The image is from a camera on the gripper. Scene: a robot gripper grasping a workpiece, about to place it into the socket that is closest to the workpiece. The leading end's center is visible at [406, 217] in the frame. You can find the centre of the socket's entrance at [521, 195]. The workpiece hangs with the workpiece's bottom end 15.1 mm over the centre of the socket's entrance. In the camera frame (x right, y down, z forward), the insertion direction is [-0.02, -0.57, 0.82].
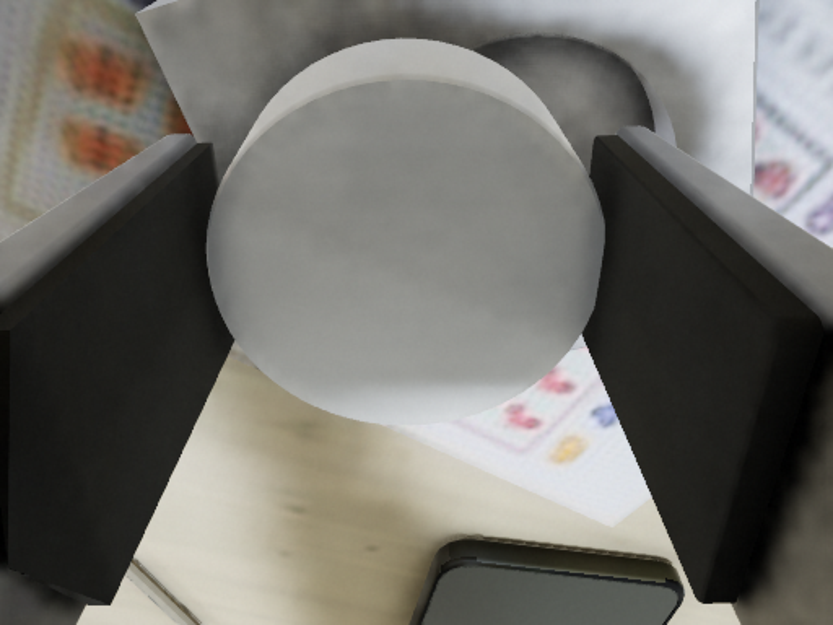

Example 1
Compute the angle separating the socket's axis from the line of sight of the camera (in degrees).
27
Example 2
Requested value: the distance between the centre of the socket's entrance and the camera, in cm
12.0 cm
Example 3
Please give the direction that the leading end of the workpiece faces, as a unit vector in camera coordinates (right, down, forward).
[-0.02, -0.55, 0.83]
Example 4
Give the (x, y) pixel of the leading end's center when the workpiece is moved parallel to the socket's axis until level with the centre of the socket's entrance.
[405, 178]
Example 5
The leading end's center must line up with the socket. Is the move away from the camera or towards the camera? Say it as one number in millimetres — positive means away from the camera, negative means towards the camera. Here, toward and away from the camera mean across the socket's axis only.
8
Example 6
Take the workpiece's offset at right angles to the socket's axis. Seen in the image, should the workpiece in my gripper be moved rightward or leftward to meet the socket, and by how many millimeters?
Rightward, 19 mm
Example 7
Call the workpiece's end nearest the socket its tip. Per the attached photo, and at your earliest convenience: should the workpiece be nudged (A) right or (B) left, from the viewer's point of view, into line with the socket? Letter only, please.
A
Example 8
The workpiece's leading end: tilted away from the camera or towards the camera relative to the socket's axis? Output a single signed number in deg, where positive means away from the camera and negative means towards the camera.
1
